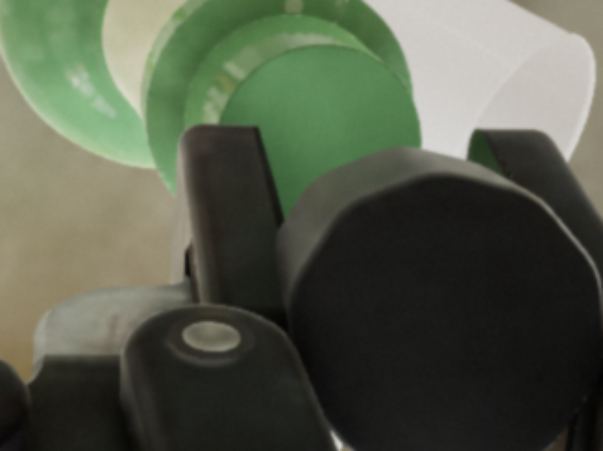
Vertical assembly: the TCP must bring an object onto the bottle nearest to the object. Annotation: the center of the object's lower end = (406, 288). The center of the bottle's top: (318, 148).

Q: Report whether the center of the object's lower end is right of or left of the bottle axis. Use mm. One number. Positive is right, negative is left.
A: -0.7
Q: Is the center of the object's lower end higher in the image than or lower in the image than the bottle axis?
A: lower
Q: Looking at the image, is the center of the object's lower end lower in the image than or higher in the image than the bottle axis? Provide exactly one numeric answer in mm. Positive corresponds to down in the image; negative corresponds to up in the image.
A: 3.4
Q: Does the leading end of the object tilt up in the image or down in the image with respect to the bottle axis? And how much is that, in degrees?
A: 6 degrees down
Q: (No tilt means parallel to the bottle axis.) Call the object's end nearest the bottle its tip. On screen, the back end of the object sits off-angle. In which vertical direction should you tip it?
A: Down
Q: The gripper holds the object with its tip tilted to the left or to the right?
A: The tip is tilted to the right.
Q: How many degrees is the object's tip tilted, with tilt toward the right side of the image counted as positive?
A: 7°
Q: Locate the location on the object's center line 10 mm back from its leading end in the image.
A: (432, 318)
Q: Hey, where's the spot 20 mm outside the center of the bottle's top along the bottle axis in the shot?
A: (378, 207)
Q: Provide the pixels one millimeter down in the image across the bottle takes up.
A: 10.3
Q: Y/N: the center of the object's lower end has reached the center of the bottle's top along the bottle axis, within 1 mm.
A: no
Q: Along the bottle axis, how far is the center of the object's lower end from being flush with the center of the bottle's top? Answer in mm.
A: 30.7 mm
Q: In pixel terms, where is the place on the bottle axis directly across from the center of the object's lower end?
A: (417, 246)
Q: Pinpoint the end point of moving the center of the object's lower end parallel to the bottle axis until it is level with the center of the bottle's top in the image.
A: (310, 183)
